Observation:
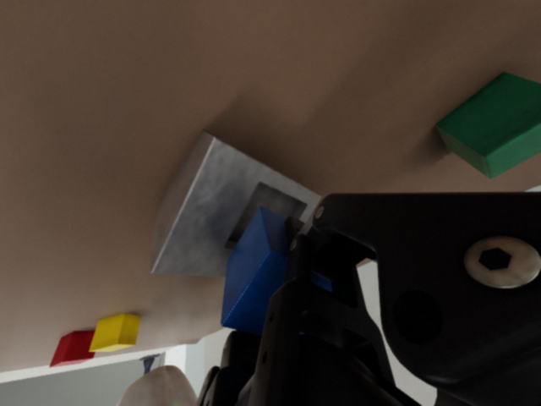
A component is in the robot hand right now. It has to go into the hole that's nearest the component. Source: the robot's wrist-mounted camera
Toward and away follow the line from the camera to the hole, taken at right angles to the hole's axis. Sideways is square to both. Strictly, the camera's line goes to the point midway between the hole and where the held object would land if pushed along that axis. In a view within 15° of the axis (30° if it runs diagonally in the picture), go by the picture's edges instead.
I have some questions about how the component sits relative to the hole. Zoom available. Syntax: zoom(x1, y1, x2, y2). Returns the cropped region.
zoom(170, 130, 330, 290)
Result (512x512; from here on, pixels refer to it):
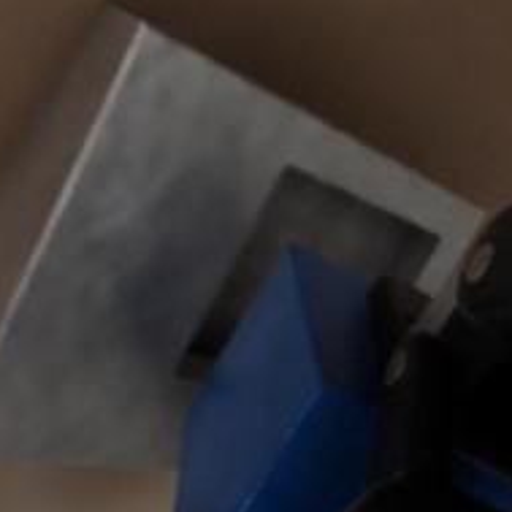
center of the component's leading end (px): [329, 372]
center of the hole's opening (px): [318, 301]
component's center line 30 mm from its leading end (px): [354, 469]
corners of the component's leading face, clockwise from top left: [287, 238], [473, 328], [362, 482], [181, 417]
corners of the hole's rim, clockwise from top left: [285, 161], [442, 237], [343, 405], [171, 377]
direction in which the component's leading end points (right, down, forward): [-0.14, -0.37, 0.92]
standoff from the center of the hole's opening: 13.1 mm
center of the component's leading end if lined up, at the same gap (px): [347, 330]
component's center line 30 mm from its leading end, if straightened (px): [408, 466]
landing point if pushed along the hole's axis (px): [302, 341]
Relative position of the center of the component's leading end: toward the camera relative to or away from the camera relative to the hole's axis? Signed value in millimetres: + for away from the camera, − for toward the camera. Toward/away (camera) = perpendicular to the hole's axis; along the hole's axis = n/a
6.3
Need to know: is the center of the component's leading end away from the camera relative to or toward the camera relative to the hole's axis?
away
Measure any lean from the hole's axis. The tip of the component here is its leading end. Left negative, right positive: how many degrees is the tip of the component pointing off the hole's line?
14°
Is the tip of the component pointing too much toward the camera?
No
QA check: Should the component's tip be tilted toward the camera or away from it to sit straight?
The tip should be tilted 17° toward the camera.
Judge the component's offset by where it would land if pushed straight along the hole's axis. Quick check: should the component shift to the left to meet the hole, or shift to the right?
It should shift to the right.
